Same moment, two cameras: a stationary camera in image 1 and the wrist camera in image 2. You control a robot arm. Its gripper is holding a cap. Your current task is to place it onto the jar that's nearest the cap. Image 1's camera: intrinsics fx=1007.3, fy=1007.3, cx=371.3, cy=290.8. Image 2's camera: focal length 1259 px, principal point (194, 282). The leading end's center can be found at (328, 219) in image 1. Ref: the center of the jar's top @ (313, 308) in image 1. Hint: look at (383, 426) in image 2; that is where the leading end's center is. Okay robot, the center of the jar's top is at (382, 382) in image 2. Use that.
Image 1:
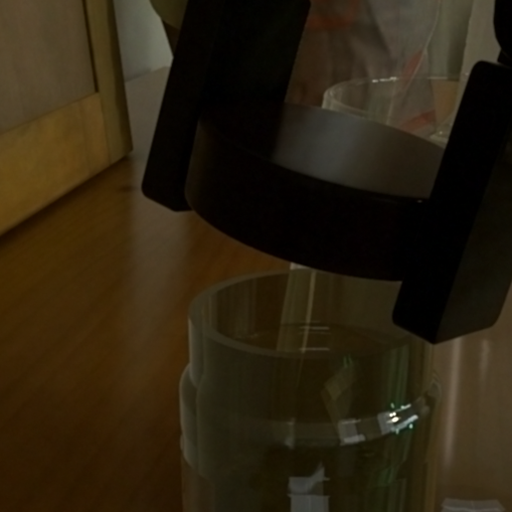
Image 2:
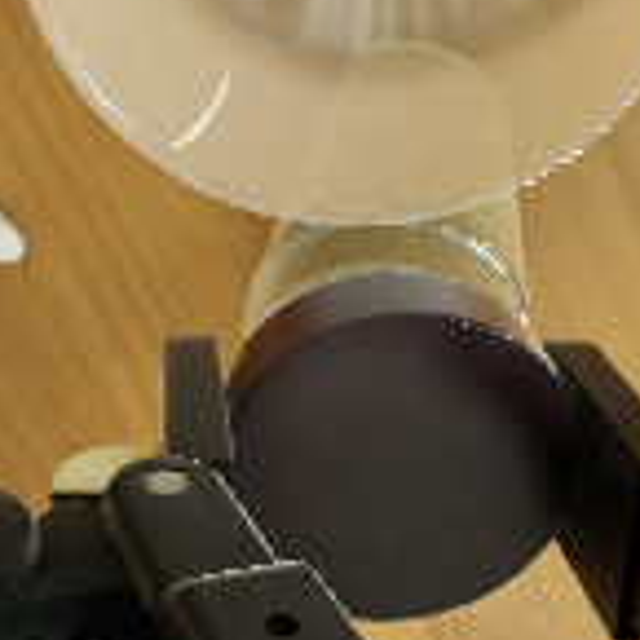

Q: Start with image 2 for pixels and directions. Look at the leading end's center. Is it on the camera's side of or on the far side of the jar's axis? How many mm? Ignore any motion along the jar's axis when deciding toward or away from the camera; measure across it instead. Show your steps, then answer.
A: Image 2: leading end at (383, 426), jar at (382, 382)
Image 1: leading end at (328, 219), jar at (313, 308)
Let g be the gap along the axis, d the offset away from image 2's camera, and s the offset to the right in image 2
s ≈ 0.6 mm
In image 2 it looks 5.6 mm out along the axis: 0.56 g + 0.83 d = 5.6
In image 1 it looks 13.6 mm out along the axis: 0.93 g - 0.29 d - 0.21 s = 13.6
Solving: g = 13.9 mm, d = -2.7 mm
Answer: camera's side, 2.7 mm
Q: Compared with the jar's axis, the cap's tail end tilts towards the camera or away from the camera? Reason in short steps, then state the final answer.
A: Leading end at (383, 426)
10 mm back along its center line: (396, 470)
If it were straight, that would be at (379, 475)
The difference has a component of 5.6 px towards the camera
At about 6.57 px/mm, that's 5.6 / 6.57 = 0.9 mm
Its tail end leans asin(0.9 / 10) = 5° that way, so its leading end points away from the camera
Answer: towards
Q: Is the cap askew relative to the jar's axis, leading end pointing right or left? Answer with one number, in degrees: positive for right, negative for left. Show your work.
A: Leading end at (383, 426)
10 mm back along its center line: (396, 470)
If it were straight, that would be at (379, 475)
The difference has a component of 16.6 px right
At about 8.38 px/mm, that's 16.6 / 8.38 = 2.0 mm
Its tail end leans asin(2.0 / 10) = 12° that way, so its leading end points left
Answer: -12
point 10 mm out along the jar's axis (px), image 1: (314, 247)
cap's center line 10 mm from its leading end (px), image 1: (343, 158)
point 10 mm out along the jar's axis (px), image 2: (378, 425)
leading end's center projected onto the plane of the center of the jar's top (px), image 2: (387, 366)
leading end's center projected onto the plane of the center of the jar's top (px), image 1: (326, 304)
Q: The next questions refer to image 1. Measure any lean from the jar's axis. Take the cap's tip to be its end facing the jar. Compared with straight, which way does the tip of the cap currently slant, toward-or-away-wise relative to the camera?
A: Away from the camera
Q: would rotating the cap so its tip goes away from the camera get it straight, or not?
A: no
